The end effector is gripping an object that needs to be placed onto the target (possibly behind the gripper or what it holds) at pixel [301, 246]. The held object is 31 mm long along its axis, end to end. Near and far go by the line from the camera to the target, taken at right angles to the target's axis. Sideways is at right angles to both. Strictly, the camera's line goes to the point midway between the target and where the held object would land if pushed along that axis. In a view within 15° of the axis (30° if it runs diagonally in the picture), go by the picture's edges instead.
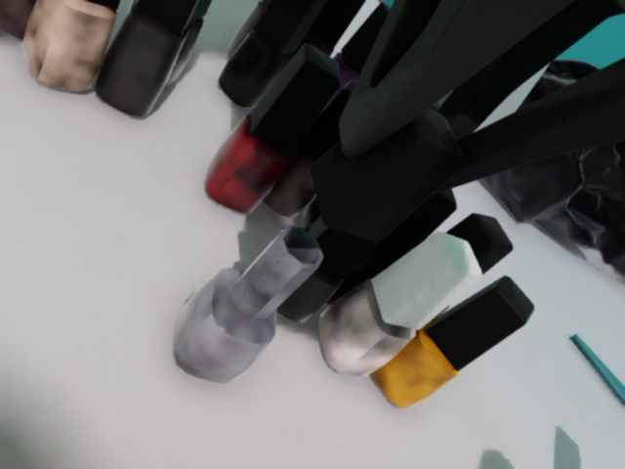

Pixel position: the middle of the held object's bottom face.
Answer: (344, 204)
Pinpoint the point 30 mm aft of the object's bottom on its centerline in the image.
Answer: (431, 129)
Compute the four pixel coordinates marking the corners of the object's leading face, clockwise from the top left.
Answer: (308, 164), (363, 185), (380, 243), (323, 226)
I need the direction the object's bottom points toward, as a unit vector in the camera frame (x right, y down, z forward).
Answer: [-0.61, 0.52, 0.59]
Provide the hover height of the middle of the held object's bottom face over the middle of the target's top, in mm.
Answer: 20.0 mm
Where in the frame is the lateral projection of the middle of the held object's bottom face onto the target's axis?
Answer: (344, 202)
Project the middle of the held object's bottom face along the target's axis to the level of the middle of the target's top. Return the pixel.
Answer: (302, 248)
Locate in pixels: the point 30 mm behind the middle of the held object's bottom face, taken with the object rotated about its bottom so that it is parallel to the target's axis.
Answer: (424, 121)
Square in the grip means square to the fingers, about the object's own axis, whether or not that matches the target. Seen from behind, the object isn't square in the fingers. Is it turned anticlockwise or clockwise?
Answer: anticlockwise
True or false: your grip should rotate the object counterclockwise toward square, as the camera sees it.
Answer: False
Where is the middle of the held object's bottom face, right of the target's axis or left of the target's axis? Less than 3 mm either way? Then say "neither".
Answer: neither
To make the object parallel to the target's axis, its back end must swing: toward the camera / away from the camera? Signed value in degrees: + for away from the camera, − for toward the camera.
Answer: +1.3
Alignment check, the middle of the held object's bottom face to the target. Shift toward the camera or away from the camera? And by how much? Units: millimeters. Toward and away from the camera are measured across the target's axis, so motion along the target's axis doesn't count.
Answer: away, 0.4 mm
